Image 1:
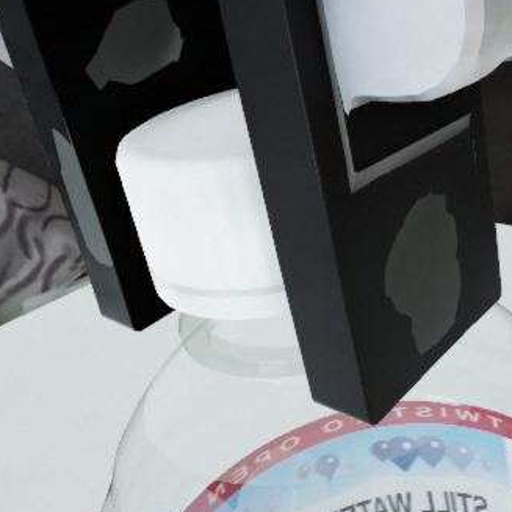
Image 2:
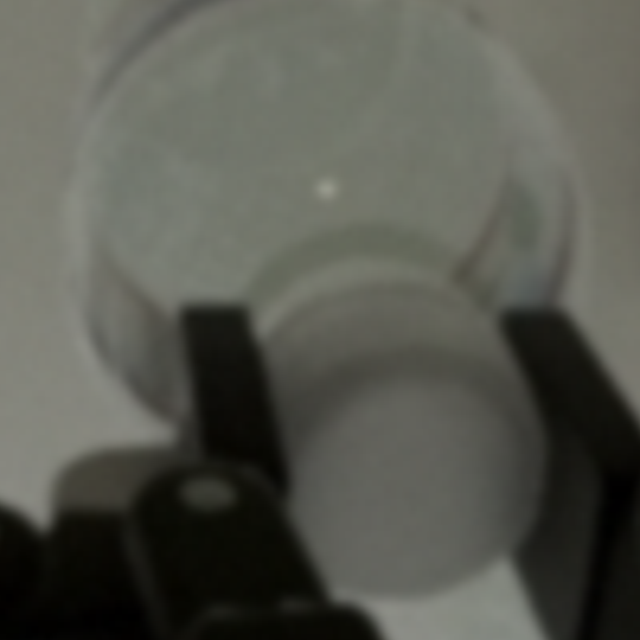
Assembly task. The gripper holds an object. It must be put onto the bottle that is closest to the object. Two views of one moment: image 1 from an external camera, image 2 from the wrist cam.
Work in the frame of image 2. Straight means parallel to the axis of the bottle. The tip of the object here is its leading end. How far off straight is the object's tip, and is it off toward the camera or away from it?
2°, toward the camera
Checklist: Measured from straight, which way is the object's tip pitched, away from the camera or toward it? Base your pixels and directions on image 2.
The tip is pitched 2° toward the camera.
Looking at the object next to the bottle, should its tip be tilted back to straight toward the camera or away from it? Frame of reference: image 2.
Its tip should be tilted back away from the camera.
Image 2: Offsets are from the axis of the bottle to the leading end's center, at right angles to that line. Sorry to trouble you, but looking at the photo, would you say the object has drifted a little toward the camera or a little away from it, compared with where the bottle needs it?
away
